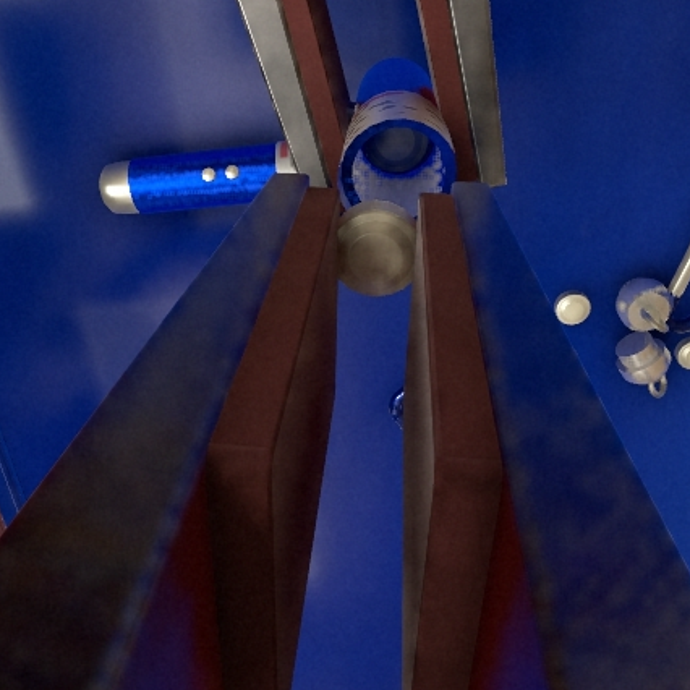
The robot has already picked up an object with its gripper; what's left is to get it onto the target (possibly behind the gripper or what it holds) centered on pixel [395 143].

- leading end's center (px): (376, 242)
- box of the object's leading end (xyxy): [331, 198, 423, 283]
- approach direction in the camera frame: [0.04, -0.49, 0.87]
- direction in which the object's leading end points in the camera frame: [0.05, -0.53, 0.84]
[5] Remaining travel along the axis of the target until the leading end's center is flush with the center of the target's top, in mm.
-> Hard to tell when looking along the axis: probably 23 to 34 mm. A look from the side would settle it.
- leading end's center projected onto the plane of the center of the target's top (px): (382, 157)
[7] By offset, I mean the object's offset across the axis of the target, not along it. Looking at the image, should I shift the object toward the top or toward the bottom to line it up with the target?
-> Shift it toward the top of the image.
